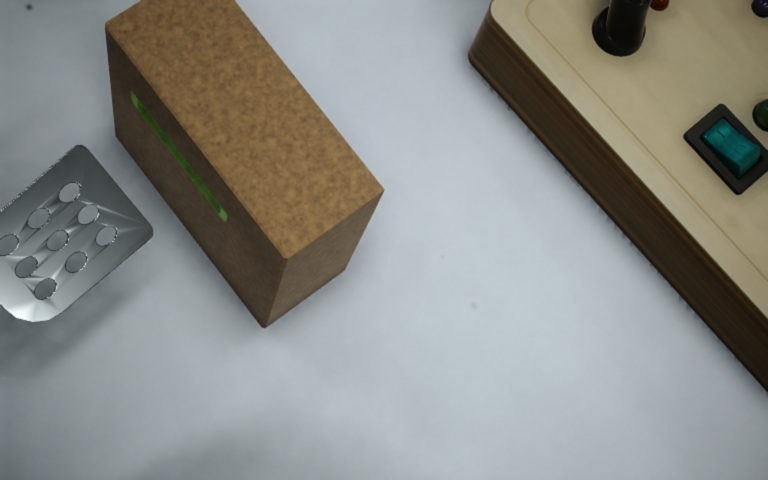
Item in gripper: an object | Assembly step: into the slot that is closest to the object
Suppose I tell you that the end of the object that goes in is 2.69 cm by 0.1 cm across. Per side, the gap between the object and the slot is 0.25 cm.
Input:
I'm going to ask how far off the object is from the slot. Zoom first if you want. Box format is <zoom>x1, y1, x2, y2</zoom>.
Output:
<zoom>0, 0, 370, 370</zoom>
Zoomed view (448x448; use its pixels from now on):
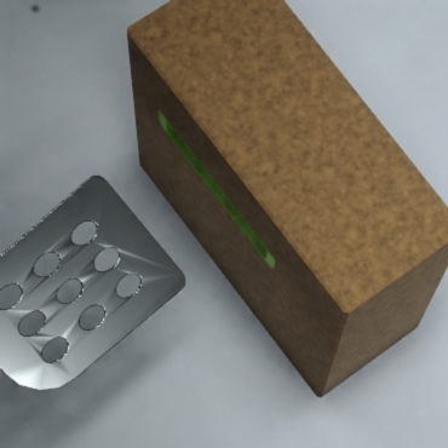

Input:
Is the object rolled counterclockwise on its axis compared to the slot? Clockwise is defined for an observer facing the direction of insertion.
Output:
no

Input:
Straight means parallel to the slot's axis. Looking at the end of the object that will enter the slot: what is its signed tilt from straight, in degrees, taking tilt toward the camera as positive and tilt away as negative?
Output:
-7°

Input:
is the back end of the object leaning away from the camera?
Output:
no

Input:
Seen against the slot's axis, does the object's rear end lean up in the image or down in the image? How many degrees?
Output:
6 degrees down

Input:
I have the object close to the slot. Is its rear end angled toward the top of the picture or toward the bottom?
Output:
Bottom

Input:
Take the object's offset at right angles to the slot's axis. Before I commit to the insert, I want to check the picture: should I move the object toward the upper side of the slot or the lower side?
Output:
Move it toward the lower side in the picture.

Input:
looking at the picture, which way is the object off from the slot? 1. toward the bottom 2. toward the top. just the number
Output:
2
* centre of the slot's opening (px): [216, 189]
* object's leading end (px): [145, 226]
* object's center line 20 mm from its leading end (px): [63, 295]
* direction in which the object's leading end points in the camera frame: [0.66, -0.64, 0.39]
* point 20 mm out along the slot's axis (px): [127, 248]
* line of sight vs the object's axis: 74 degrees
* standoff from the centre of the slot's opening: 15 mm
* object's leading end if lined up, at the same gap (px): [150, 233]
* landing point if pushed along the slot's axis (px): [211, 183]
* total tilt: 10 degrees
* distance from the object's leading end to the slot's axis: 2 mm
